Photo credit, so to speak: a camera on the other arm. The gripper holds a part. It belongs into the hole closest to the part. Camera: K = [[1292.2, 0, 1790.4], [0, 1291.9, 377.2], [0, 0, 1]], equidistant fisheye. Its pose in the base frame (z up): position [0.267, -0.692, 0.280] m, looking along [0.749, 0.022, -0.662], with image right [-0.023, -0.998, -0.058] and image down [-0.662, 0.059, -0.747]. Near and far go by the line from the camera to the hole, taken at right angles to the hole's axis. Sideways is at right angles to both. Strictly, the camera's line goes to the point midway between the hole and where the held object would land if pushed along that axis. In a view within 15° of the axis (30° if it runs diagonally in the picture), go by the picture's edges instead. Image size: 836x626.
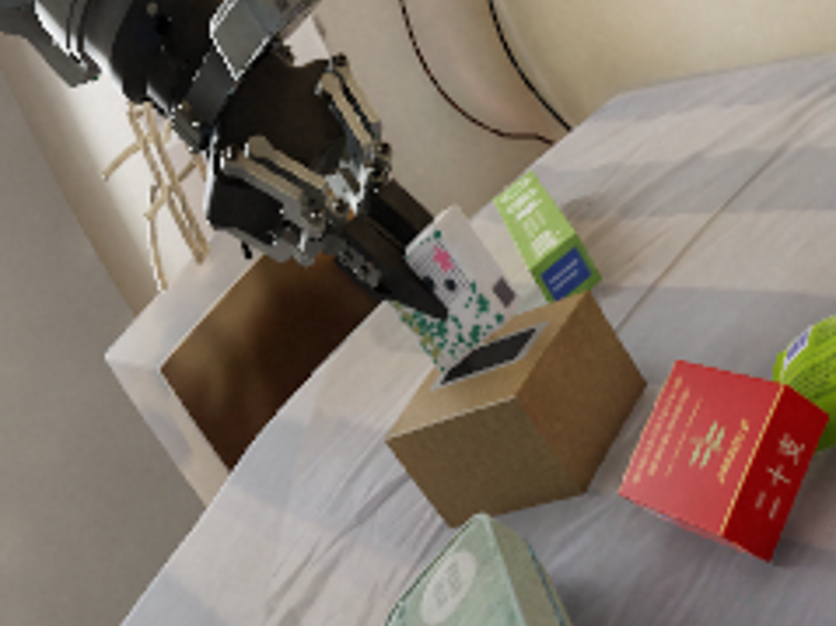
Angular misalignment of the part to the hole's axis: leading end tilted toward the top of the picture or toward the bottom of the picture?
up
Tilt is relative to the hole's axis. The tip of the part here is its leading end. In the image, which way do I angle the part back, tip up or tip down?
Tip down
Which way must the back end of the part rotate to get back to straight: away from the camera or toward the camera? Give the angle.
Toward the camera, 9°
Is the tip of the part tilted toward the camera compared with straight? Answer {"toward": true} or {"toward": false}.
{"toward": true}
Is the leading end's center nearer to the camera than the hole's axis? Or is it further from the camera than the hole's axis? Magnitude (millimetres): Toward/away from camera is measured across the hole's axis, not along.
Unclear from this view: somewhere between 22.0 mm nearer and 0.0 mm. I'd look again from closer, or from another side.
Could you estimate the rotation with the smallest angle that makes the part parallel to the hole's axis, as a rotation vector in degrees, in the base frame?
[11, 1, 0]
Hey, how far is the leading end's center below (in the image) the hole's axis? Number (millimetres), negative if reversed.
-2.9
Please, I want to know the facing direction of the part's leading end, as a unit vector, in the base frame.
[0.01, -0.19, -0.98]
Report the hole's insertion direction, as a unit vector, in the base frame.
[0.00, 0.00, -1.00]
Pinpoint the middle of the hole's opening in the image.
[486, 356]
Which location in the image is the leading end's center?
[483, 338]
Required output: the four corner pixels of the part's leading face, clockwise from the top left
[460, 352], [525, 298], [507, 323], [442, 377]
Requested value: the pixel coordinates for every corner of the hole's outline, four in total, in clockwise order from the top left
[461, 353], [538, 326], [515, 359], [438, 385]
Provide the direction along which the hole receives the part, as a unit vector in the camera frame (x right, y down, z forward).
[0.06, 0.75, 0.66]
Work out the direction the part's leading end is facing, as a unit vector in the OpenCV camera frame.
[0.24, 0.71, 0.66]
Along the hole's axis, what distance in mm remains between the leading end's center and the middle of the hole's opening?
8.1 mm
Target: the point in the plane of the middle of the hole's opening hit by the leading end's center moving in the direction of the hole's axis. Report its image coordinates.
[493, 353]
